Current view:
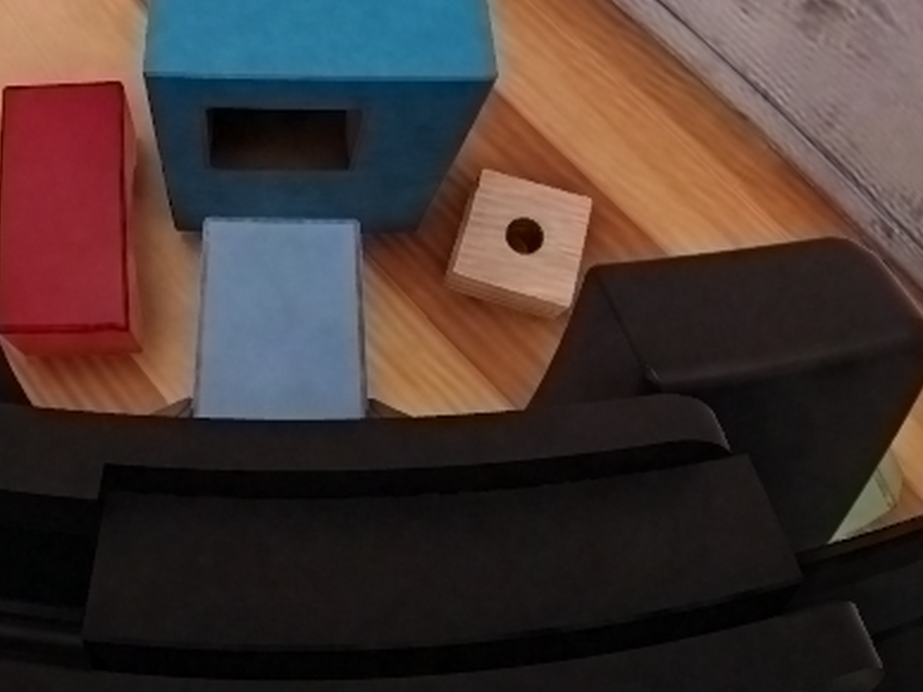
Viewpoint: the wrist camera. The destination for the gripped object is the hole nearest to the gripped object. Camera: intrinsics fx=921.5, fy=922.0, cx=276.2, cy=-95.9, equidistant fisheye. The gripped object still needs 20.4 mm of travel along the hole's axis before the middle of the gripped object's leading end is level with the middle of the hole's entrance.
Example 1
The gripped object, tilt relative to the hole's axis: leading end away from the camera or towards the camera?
Away
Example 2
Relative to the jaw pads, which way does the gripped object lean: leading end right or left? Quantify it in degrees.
0°
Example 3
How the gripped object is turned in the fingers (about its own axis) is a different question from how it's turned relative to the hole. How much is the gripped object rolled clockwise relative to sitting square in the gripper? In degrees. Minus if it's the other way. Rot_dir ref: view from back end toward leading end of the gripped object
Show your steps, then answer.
Across its leading end, its midline runs from [207, 250] to [353, 253]
Square in the fingers, that would run from [207, 251] to [353, 252]
So it's rolled about 1° clockwise
Answer: +1
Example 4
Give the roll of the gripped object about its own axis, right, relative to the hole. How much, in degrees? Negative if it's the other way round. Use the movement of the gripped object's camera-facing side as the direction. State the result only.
-1
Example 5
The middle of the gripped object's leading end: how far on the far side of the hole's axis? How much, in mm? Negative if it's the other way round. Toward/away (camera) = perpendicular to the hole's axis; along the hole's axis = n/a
+6.7
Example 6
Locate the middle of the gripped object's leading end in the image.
[280, 252]
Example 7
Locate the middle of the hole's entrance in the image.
[282, 141]
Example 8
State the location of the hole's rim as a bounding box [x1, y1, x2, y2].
[205, 107, 364, 169]
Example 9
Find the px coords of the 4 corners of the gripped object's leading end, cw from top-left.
[203, 212], [360, 215], [348, 286], [210, 284]
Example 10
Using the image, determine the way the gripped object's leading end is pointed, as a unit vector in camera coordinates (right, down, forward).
[0.01, -0.63, 0.77]
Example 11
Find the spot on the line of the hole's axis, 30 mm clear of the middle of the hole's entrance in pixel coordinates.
[282, 292]
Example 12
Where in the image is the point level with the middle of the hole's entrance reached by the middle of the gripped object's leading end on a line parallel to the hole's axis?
[280, 155]
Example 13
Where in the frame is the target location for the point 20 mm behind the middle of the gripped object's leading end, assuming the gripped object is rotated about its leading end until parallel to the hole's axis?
[280, 355]
